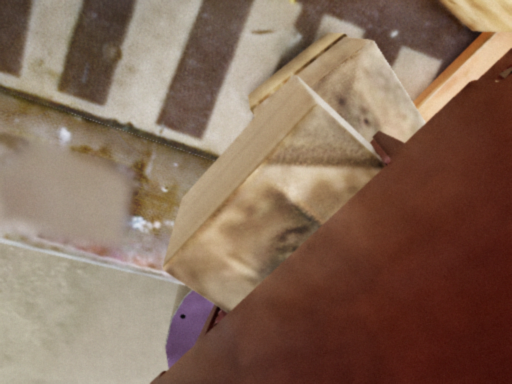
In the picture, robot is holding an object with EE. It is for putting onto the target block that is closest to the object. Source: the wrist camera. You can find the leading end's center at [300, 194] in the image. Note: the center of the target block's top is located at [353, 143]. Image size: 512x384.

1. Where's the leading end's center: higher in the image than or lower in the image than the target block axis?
lower

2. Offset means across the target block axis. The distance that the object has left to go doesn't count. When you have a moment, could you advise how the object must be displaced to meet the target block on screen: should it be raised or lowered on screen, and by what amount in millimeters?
Raised, 15 mm

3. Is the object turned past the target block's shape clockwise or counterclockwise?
counterclockwise

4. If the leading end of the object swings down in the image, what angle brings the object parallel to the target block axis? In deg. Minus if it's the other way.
2.5

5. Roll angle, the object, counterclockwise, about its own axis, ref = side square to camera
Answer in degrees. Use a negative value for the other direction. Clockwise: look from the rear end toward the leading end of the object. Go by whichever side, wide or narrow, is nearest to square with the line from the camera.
30.0
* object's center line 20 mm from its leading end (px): [305, 212]
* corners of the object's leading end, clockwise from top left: [293, 72], [418, 189], [305, 290], [180, 199]
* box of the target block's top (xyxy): [255, 38, 447, 231]
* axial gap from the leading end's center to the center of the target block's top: 43 mm
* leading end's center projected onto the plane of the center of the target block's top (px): [290, 167]
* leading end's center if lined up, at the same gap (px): [375, 166]
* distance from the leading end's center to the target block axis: 40 mm
